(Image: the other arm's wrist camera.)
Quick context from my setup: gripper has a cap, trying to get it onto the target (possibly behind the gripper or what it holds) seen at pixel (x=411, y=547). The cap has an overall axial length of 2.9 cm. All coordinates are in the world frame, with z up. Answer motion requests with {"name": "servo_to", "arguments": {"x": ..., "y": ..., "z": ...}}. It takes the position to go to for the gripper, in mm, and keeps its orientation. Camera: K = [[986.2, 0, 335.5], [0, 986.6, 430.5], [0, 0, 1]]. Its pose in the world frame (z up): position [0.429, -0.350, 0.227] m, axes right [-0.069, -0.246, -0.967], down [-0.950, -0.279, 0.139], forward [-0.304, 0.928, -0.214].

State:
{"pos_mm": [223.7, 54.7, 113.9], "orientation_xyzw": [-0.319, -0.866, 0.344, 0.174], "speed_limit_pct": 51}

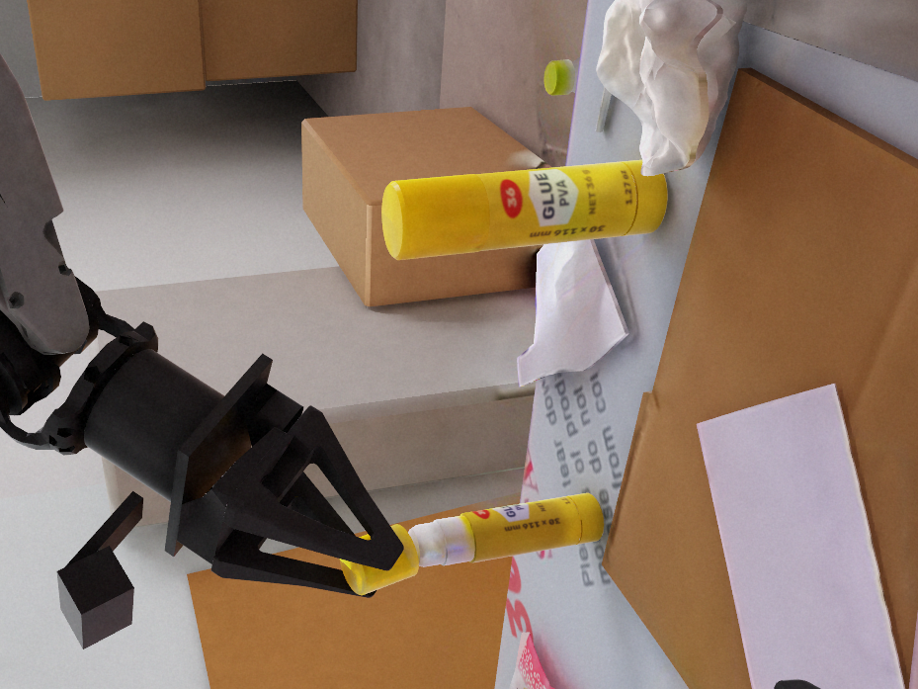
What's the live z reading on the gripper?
113.9 mm
